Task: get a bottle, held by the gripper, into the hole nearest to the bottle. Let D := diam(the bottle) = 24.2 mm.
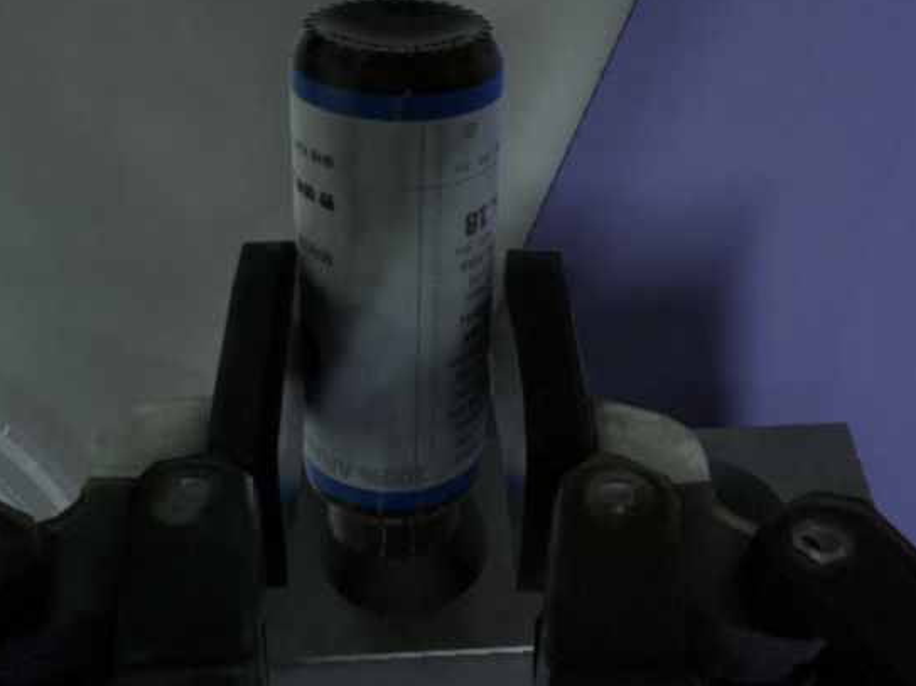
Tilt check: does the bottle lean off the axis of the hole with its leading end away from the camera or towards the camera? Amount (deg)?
15 degrees towards
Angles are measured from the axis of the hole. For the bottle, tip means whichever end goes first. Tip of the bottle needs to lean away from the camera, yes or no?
Yes
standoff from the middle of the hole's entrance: 10.3 mm
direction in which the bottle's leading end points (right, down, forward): [-0.04, 0.86, 0.51]
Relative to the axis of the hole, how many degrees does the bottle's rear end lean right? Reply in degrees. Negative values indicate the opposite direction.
4
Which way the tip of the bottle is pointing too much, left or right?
It points too much to the left.
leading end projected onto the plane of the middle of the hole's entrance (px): [396, 555]
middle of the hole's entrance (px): [403, 540]
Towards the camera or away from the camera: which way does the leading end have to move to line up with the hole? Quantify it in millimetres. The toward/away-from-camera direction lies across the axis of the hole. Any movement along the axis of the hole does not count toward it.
2.4 mm away
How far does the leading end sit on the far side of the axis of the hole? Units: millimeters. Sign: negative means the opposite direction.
-2.4
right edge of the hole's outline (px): [488, 532]
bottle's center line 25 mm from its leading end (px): [394, 364]
